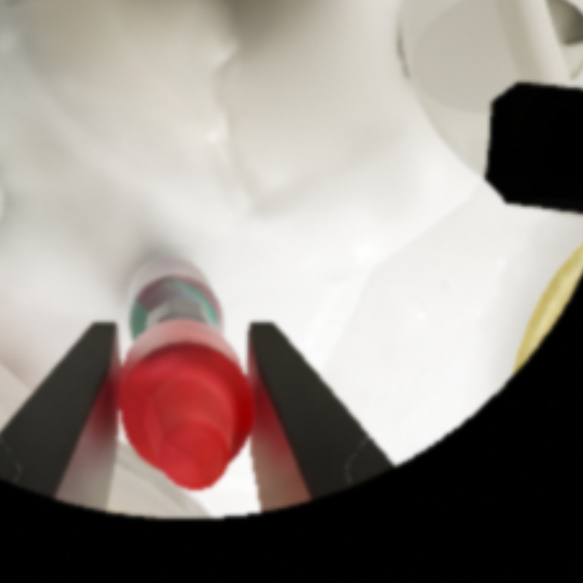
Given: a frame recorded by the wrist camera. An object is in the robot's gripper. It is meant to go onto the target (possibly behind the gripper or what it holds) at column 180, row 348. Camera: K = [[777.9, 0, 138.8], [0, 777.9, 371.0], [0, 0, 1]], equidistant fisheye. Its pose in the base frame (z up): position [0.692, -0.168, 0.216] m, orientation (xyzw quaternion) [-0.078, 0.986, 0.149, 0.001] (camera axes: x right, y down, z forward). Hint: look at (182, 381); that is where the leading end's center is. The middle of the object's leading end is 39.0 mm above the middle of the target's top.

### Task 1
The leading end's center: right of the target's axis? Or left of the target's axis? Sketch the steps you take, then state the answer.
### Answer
Leading end at (182, 381), target at (180, 348)
Gap along the axis ≈ 39.0 mm
Pushed straight on, it lands at (177, 325)
Its miss has a component of 3.9 px left
Scale that way ≈ 4.64 px/mm
Offset = 3.9 / 4.64 = 0.8 mm
Answer: Left

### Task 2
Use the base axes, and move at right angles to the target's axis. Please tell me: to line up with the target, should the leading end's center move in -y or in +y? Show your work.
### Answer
Move right ≈ 0.8 mm, along [-0.99, -0.15, 0.00]
Move down in the image ≈ 5.1 mm, along [-0.15, 0.99, 0.00]
y: 0.8 × -0.15 + 5.1 × 0.99 = 4.9 mm
Answer: +y

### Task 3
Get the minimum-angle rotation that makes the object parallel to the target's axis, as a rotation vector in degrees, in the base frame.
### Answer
[-1, -1, 0]

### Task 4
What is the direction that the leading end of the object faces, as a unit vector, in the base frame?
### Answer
[-0.02, 0.01, -1.00]

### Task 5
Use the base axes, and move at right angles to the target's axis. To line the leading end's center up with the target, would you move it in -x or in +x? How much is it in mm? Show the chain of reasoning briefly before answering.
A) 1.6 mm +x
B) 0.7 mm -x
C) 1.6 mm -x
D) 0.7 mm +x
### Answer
Move right ≈ 0.8 mm, along [-0.99, -0.15, 0.00]
Move down in the image ≈ 5.1 mm, along [-0.15, 0.99, 0.00]
x: 0.8 × -0.99 + 5.1 × -0.15 = -1.6 mm
Answer: C

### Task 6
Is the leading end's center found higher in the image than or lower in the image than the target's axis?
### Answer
Higher

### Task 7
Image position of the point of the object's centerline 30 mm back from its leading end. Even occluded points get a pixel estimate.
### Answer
(184, 448)

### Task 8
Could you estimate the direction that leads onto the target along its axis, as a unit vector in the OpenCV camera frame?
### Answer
[0.02, -0.29, 0.96]

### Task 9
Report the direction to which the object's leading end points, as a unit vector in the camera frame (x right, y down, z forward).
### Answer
[0.04, -0.28, 0.96]

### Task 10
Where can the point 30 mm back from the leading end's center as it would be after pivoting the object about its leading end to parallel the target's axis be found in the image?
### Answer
(189, 452)
